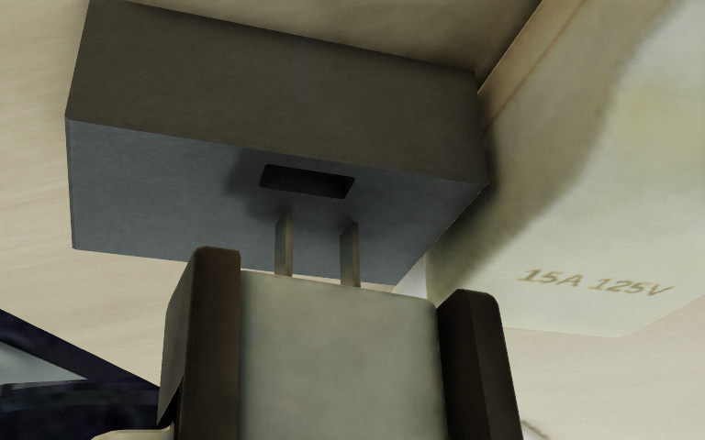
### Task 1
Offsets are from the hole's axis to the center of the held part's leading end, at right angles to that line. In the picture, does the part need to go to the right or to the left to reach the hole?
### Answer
It needs to go to the left.

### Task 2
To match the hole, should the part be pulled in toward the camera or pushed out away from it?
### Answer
Pulled in

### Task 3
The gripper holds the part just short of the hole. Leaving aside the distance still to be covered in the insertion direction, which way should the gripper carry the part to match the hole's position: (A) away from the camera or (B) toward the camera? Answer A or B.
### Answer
B

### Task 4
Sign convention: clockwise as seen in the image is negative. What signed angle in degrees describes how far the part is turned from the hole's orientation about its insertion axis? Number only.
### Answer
-8
